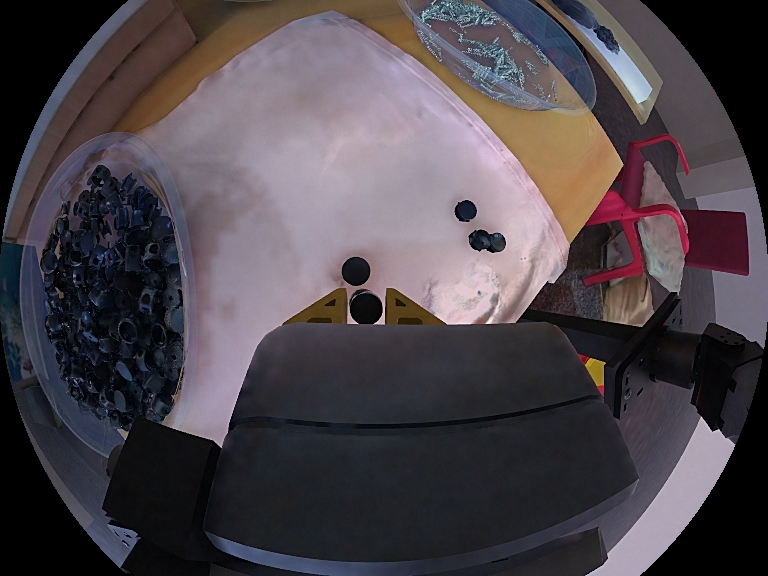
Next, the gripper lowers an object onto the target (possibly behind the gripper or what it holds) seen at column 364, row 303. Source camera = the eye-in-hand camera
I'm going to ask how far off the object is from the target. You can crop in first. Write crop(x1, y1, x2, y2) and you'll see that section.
crop(310, 250, 410, 350)
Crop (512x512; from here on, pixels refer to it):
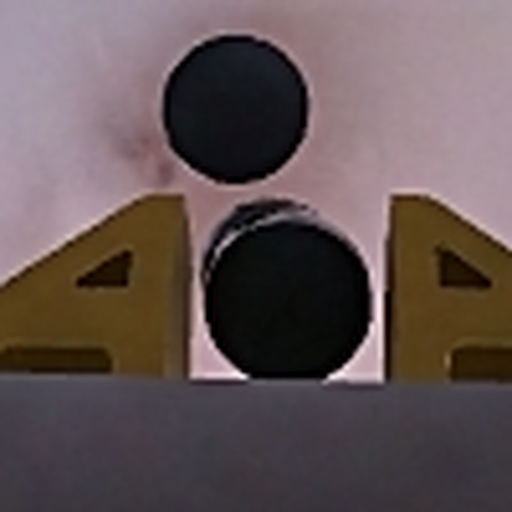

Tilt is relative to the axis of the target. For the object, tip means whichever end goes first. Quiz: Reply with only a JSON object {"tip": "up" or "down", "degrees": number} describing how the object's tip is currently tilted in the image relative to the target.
{"tip": "up", "degrees": 6}

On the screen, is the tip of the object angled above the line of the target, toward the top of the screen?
Yes

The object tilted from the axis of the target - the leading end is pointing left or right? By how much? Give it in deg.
4 degrees right

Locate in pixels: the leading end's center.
(286, 285)

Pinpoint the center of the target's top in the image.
(276, 275)

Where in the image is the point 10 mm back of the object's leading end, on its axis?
(288, 305)

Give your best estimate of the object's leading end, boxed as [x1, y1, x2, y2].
[207, 206, 366, 362]

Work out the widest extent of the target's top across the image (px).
150

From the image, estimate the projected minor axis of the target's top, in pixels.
147

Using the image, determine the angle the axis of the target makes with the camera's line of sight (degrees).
7

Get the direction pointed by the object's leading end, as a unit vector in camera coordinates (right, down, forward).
[-0.08, -0.13, 0.99]

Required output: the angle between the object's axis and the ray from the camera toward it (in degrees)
11

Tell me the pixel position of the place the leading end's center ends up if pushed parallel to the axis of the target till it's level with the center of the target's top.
(279, 277)

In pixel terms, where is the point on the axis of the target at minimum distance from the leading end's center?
(283, 283)

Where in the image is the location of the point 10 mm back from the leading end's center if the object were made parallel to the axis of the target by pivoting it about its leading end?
(295, 295)

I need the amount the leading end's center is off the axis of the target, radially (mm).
0.4
